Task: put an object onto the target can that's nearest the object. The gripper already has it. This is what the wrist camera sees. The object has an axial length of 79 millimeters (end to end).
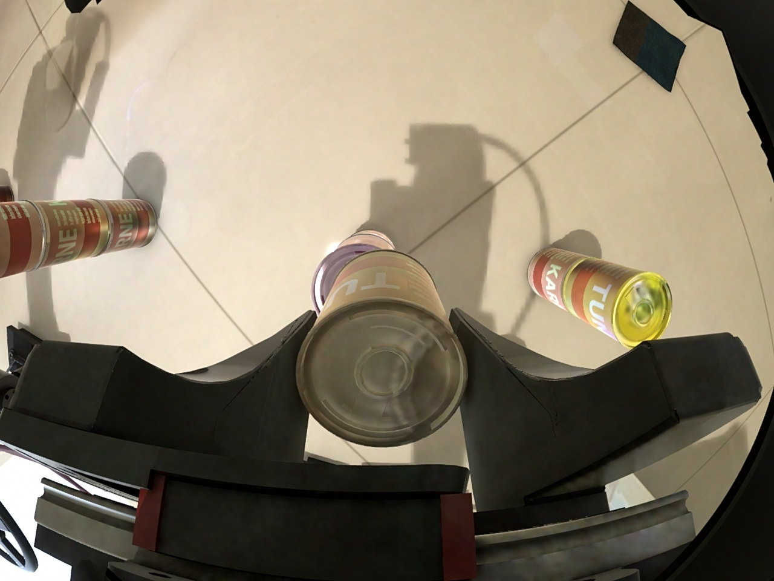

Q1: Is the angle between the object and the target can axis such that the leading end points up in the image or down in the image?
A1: up
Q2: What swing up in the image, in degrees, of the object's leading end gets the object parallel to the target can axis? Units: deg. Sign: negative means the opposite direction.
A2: -5
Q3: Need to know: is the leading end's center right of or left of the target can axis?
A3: right
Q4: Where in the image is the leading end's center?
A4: (383, 301)
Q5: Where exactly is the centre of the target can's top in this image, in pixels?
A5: (359, 292)
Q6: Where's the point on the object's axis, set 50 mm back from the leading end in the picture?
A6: (383, 344)
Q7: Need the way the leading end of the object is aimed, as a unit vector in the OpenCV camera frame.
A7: [0.00, -0.29, 0.96]
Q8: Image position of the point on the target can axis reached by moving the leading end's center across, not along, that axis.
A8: (357, 300)
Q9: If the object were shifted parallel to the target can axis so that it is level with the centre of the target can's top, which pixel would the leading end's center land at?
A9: (383, 294)
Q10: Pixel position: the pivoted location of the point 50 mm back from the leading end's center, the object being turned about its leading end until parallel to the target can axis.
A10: (384, 333)
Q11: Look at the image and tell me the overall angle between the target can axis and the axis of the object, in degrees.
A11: 5°
